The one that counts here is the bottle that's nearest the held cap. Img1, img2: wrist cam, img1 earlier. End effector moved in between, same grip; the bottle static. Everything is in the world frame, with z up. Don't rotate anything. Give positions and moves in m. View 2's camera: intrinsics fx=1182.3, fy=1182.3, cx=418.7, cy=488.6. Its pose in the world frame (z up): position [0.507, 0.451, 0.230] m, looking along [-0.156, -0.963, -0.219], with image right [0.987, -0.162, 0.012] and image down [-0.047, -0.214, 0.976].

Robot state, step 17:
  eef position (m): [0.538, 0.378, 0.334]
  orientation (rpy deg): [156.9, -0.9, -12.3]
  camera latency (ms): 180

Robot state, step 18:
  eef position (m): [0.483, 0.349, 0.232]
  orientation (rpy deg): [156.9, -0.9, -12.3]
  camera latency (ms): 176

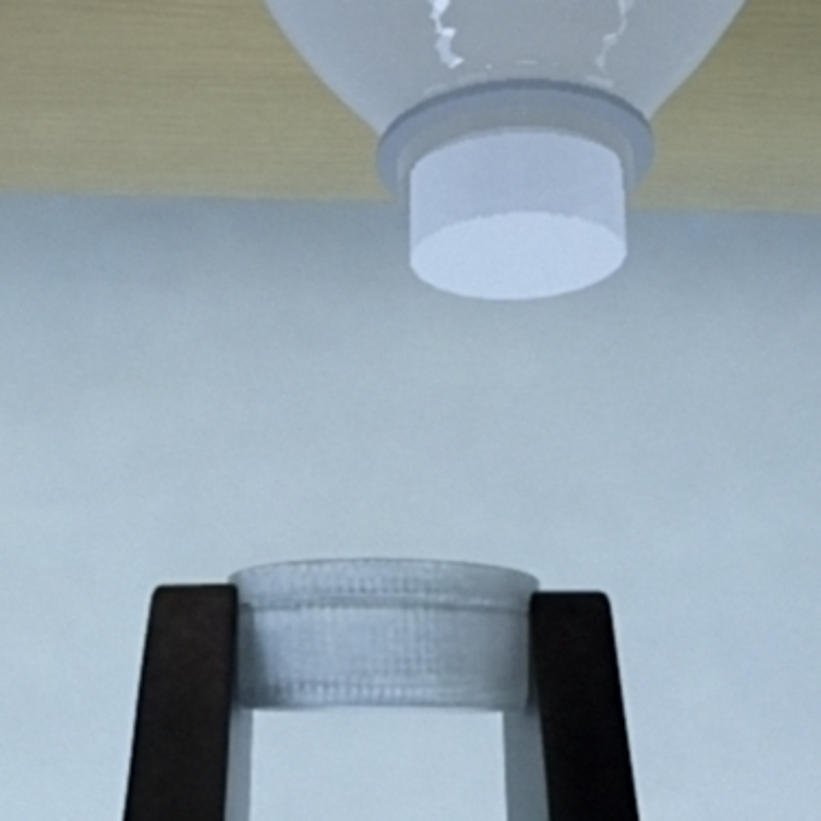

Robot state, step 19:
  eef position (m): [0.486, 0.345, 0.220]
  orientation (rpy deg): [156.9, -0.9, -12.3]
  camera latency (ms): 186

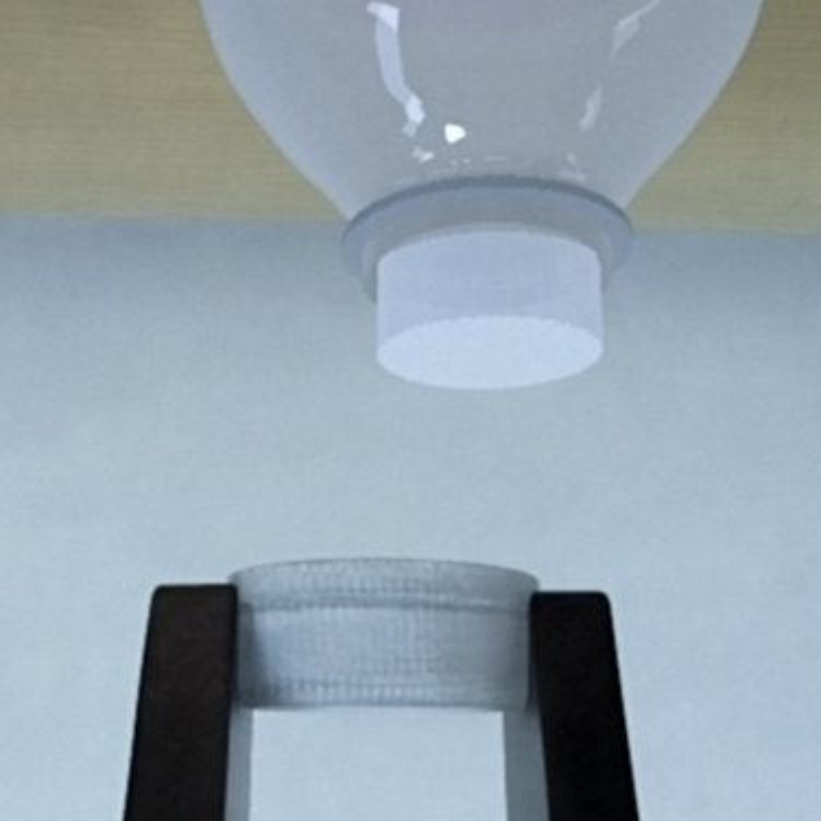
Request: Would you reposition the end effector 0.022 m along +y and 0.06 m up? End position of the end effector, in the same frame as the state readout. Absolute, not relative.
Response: [0.486, 0.367, 0.280]

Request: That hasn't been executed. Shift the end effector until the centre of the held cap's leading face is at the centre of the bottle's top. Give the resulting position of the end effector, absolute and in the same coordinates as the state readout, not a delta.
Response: [0.495, 0.339, 0.197]
